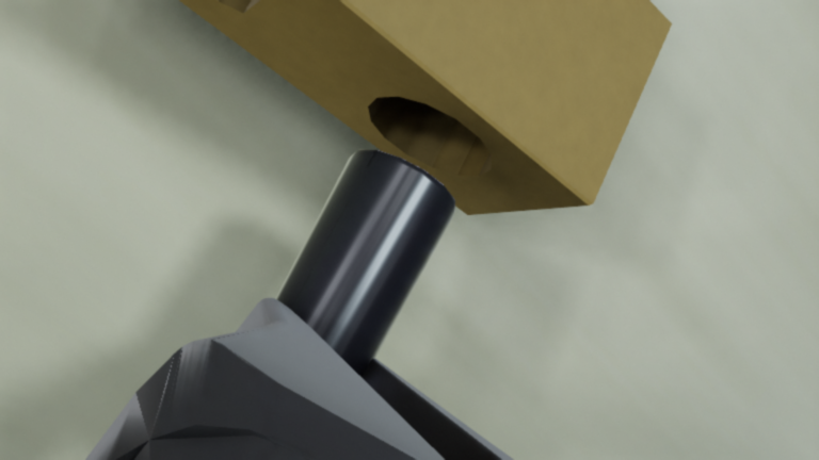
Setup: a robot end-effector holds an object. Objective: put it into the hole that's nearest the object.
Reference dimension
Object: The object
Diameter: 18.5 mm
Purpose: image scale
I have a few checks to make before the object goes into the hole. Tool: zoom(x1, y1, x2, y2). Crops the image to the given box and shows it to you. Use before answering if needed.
zoom(260, 50, 630, 420)
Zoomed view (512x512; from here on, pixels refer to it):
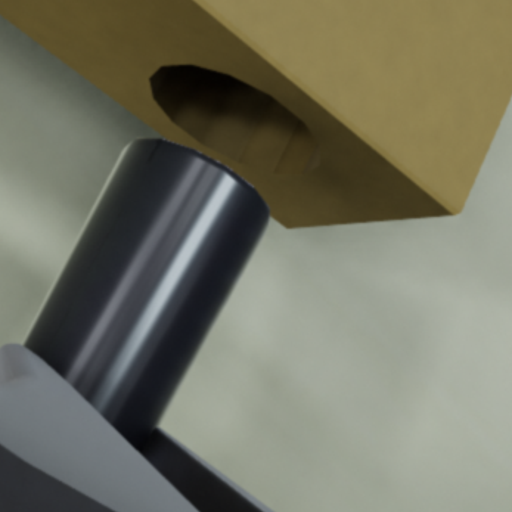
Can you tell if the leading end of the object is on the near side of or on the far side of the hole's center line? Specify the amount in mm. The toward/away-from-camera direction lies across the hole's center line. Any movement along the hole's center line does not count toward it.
Near side, 5.8 mm
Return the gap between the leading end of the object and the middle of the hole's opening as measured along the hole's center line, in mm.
10.9 mm
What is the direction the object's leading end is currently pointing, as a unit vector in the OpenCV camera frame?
[0.45, -0.85, 0.28]
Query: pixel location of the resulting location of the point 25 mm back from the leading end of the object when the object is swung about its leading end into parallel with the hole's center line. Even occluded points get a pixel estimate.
(96, 379)
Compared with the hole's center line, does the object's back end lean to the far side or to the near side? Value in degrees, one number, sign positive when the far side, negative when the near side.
0.4
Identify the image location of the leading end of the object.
(199, 182)
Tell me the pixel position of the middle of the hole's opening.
(234, 122)
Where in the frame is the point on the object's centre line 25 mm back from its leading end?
(94, 378)
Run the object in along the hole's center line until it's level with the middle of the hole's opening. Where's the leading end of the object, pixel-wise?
(240, 103)
